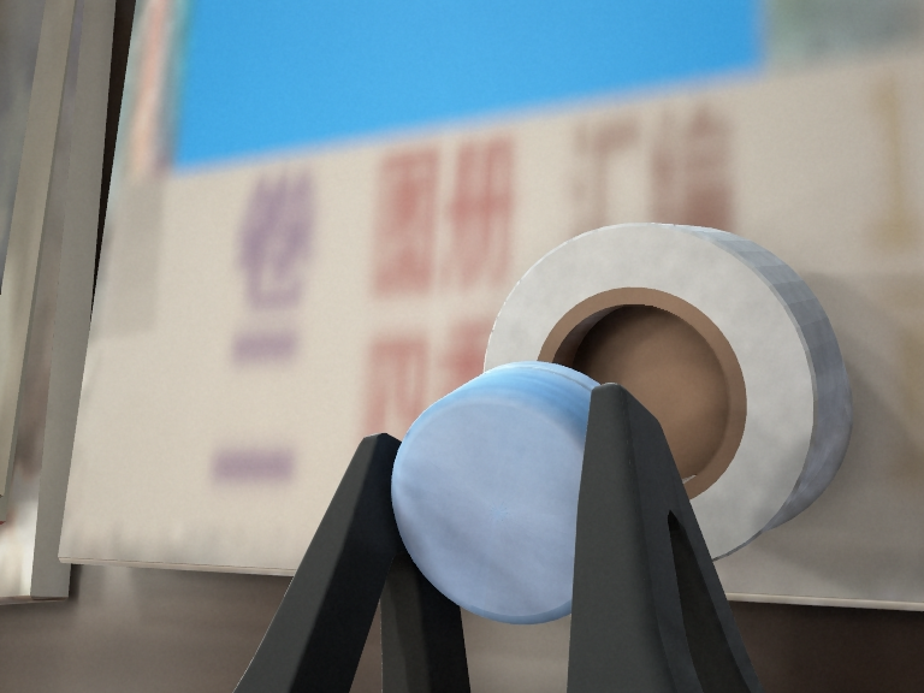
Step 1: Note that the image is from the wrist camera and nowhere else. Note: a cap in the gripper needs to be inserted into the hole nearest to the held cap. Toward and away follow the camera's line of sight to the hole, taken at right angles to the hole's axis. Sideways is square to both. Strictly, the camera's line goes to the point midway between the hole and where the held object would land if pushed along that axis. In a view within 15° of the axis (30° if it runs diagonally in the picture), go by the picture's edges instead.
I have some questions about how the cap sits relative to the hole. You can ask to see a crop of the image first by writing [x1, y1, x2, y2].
[360, 200, 780, 620]
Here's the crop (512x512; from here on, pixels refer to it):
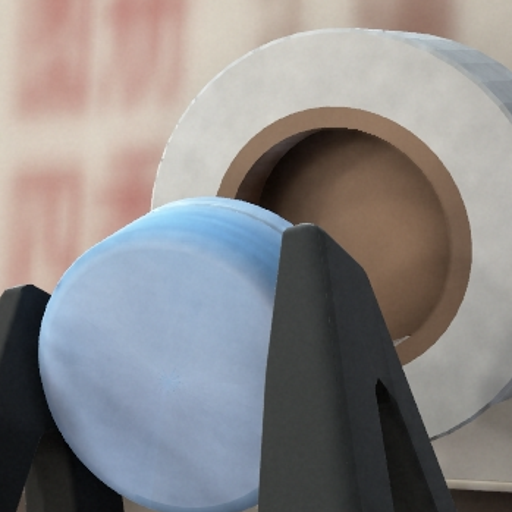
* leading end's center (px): (221, 330)
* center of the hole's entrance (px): (333, 243)
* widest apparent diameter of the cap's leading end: 280 px
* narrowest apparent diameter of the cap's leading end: 245 px
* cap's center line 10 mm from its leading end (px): (188, 361)
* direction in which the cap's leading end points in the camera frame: [0.41, -0.20, 0.89]
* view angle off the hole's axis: 22 deg
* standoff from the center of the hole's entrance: 34.1 mm
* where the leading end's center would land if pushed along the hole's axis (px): (331, 280)

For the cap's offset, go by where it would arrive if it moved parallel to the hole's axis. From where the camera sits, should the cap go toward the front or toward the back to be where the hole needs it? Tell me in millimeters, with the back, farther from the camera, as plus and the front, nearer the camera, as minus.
-2.5 mm

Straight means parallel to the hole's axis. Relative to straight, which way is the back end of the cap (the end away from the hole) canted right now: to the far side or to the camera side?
Camera side

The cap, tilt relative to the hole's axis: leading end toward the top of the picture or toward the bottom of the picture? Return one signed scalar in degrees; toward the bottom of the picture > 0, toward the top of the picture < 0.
-9

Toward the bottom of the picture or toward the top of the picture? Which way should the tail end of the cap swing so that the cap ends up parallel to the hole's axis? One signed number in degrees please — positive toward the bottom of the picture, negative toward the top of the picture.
-9
